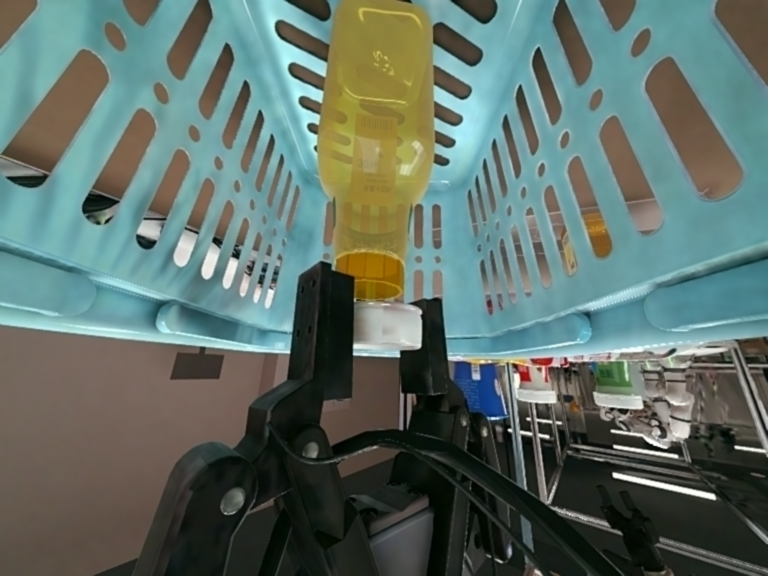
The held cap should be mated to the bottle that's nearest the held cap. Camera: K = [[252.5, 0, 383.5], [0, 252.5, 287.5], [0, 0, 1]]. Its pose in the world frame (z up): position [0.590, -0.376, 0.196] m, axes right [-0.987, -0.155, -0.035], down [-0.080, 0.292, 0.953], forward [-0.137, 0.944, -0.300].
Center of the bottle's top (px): (368, 291)
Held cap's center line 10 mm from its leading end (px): (378, 331)
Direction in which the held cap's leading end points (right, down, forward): [0.03, -0.96, 0.29]
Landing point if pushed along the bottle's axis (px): (380, 293)
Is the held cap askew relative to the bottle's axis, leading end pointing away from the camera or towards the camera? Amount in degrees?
0.6° towards
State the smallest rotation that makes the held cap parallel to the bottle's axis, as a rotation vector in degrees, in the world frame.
[1, 0, 0]
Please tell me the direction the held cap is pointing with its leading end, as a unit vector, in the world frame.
[0.00, -0.01, -1.00]
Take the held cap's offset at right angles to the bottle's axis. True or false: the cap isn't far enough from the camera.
False
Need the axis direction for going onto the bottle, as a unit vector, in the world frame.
[0.00, 0.00, -1.00]
